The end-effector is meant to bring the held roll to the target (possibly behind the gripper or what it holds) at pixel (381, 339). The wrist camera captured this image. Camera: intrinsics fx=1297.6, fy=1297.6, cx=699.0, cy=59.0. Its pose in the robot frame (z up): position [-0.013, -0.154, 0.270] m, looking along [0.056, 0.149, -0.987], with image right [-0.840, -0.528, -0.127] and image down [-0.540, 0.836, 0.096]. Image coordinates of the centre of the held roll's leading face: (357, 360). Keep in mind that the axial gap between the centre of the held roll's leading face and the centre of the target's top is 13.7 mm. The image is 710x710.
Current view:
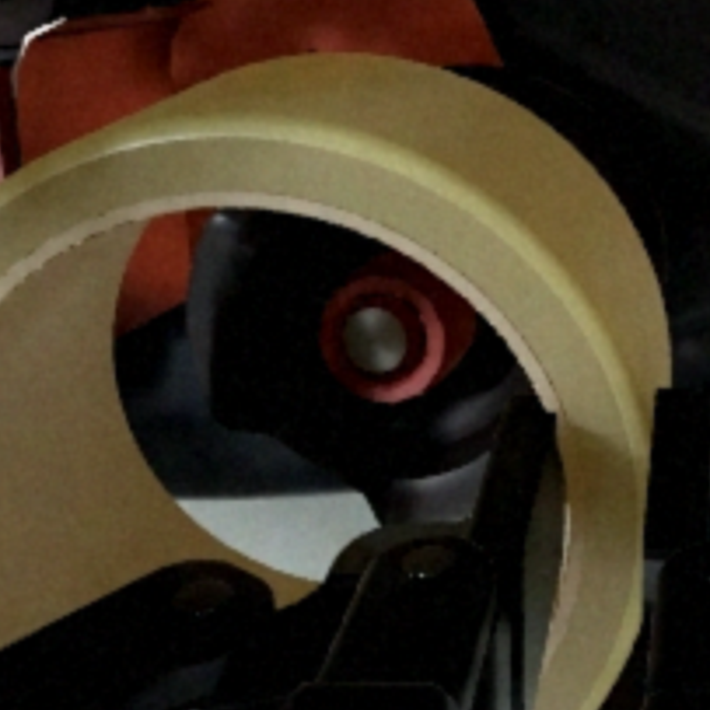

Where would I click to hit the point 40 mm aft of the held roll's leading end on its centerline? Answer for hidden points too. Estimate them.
(272, 483)

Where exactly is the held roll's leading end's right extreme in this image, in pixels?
(669, 358)

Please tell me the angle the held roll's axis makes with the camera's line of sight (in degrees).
26.4°

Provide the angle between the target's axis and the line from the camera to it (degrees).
27.2°

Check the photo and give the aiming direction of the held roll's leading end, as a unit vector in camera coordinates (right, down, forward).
[0.01, -0.16, 0.99]

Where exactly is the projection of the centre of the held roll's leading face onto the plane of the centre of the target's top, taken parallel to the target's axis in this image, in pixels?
(389, 333)

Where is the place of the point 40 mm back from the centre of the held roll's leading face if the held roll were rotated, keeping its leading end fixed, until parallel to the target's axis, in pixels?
(234, 463)

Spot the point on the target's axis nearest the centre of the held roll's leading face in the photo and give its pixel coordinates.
(349, 366)

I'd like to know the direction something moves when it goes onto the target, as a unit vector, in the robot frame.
[0.00, 0.00, -1.00]

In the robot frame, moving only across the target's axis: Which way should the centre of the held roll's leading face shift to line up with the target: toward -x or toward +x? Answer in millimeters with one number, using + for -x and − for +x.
-0.5

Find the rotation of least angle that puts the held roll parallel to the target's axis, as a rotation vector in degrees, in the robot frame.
[-1, 8, 0]

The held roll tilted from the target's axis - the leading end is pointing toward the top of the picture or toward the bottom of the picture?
up

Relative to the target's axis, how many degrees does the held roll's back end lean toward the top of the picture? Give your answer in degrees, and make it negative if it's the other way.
-3.5

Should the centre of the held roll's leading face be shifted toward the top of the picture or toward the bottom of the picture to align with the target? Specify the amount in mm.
down, 1.0 mm

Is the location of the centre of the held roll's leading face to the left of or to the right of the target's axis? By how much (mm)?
right, 1.3 mm

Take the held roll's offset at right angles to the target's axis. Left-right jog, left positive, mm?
1.3 mm

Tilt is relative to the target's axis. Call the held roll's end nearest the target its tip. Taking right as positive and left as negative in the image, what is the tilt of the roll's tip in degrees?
-7.0°

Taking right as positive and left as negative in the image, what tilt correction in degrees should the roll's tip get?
7.0°

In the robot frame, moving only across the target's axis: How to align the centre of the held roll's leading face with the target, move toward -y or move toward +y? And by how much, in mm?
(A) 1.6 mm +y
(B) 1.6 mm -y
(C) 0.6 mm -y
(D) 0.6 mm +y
A
